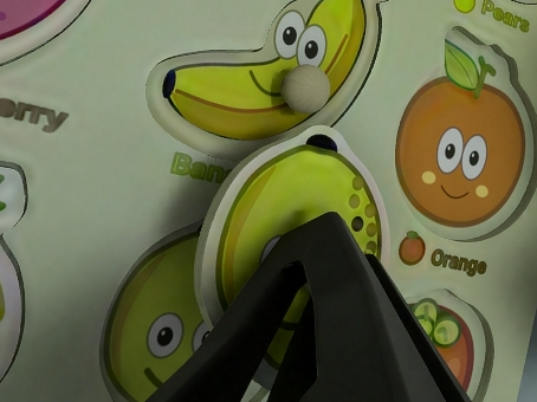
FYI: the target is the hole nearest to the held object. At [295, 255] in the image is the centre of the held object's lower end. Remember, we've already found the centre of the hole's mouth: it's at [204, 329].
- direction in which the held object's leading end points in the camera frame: [-0.55, 0.02, 0.84]
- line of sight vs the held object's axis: 34°
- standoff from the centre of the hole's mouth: 22 mm
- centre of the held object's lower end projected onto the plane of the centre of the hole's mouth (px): [253, 235]
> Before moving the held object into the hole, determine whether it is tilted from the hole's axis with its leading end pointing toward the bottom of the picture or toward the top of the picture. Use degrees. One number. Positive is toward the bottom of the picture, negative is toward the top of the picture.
4
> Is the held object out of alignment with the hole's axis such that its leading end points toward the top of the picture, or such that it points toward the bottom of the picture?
down
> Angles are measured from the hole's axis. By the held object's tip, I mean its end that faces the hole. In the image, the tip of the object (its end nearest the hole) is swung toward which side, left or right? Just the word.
left
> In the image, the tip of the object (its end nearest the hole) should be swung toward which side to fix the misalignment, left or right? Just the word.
right
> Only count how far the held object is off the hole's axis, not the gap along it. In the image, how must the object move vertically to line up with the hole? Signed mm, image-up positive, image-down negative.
-22 mm
